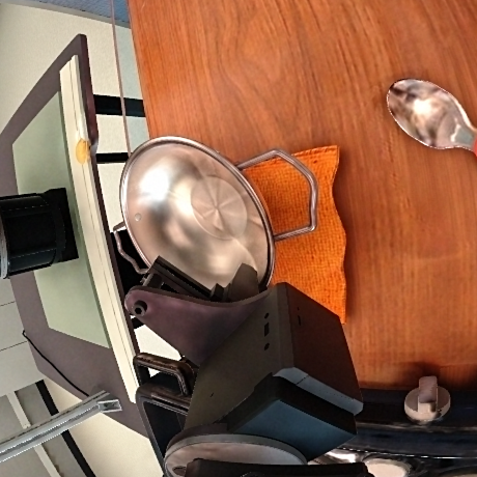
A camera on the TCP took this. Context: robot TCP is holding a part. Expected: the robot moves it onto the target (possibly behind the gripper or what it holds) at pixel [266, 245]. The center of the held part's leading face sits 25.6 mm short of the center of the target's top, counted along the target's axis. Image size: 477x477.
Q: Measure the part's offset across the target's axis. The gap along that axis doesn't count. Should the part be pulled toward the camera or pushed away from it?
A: pulled

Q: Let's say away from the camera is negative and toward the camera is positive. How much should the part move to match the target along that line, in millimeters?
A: +7.6 mm

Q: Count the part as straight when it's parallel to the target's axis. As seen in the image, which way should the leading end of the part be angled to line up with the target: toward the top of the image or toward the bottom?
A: bottom
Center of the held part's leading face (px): [218, 208]
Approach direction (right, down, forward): [0.62, -0.16, 0.77]
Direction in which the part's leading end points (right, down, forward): [0.57, -0.43, 0.70]
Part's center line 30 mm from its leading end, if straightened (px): [182, 215]
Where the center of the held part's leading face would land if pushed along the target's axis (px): [242, 203]
